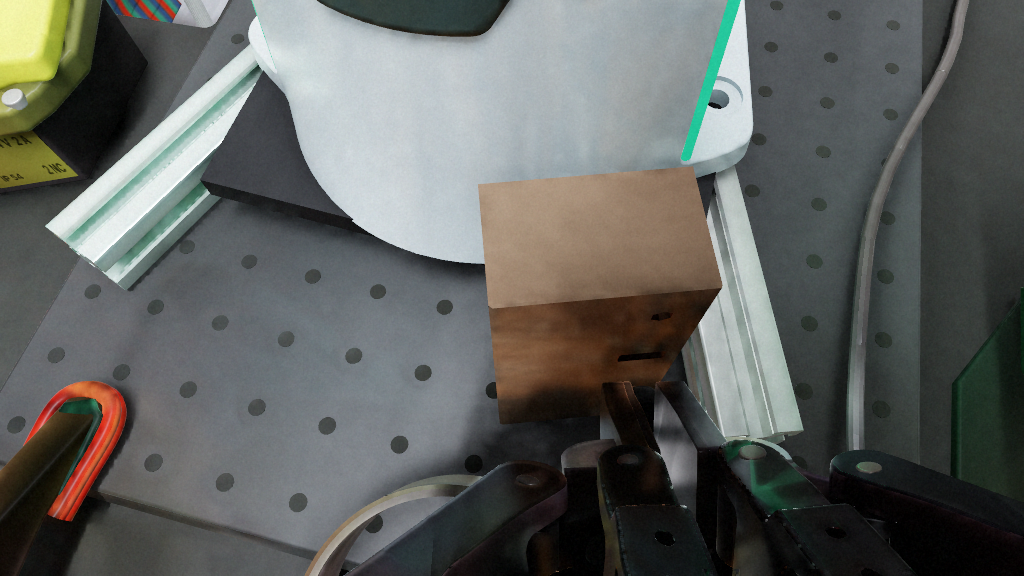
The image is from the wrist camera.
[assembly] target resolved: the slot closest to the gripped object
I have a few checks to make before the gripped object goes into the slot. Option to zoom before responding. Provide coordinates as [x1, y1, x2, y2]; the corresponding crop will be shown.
[580, 300, 700, 420]
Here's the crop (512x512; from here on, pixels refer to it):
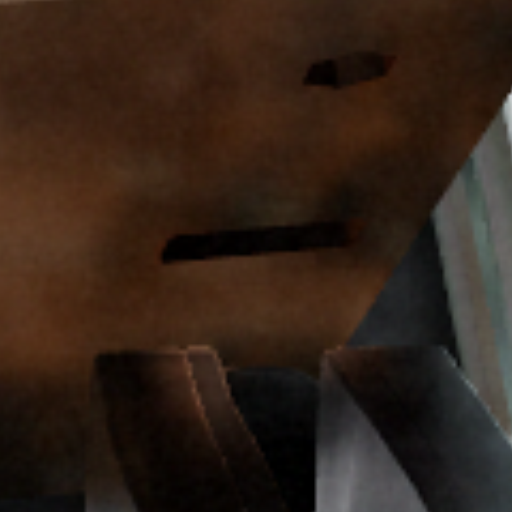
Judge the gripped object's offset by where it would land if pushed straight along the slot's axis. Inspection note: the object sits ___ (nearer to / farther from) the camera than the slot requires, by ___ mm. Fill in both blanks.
Farther from, 1.5 mm
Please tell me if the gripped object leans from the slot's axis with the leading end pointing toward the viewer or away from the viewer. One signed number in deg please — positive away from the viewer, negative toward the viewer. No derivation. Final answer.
-15
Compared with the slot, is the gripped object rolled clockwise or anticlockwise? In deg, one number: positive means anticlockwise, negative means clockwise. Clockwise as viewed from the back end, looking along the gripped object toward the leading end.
-1
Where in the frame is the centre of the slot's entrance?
[261, 241]
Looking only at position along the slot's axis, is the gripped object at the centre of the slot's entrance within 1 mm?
no
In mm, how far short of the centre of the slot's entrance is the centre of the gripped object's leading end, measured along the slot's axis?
7.0 mm
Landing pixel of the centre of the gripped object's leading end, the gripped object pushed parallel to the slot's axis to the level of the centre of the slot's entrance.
[235, 253]
